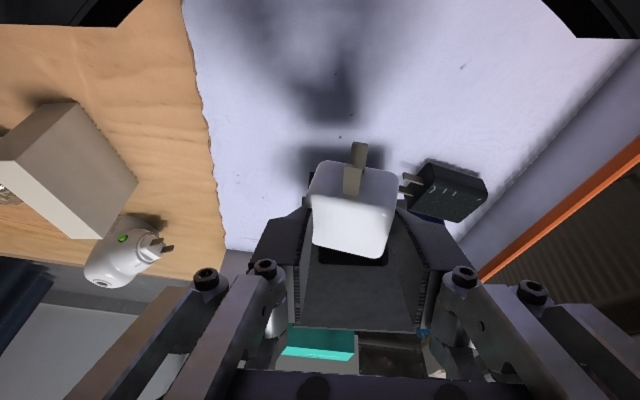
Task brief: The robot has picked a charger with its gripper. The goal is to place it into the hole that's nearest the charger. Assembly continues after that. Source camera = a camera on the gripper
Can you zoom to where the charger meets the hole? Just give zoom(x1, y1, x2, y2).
zoom(260, 110, 450, 300)
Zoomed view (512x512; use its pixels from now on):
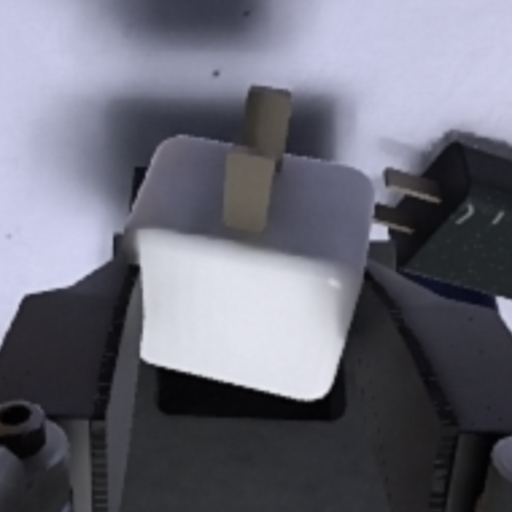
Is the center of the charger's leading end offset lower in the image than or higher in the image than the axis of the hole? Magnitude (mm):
Higher, 0.7 mm
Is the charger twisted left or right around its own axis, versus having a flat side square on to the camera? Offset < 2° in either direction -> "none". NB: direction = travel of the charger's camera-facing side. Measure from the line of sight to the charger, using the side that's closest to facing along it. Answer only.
Left
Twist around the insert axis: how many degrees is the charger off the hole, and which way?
13°, clockwise
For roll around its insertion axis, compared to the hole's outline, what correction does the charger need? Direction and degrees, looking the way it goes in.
Counterclockwise 13°
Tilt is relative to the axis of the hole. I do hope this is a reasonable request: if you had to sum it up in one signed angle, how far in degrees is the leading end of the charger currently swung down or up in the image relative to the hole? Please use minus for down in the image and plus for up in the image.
-17°
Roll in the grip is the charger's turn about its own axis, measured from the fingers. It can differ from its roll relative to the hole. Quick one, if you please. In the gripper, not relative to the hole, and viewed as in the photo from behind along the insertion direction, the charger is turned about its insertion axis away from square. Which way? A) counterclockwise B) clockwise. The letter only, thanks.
B
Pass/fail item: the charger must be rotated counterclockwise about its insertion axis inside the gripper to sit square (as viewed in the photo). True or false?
True
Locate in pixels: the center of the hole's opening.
[250, 355]
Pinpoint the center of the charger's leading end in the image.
[238, 335]
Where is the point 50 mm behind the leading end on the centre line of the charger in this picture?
[259, 133]
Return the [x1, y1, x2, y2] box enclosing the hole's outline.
[153, 293, 347, 422]
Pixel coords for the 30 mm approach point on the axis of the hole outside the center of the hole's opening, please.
[262, 309]
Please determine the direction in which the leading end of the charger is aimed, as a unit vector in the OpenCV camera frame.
[0.02, 0.63, 0.78]
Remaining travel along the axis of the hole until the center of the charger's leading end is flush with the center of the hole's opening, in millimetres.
Unclear when looking along the axis: about 3 to 20 mm. A side view would settle it.
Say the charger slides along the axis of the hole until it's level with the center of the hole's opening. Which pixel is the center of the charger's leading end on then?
[235, 352]
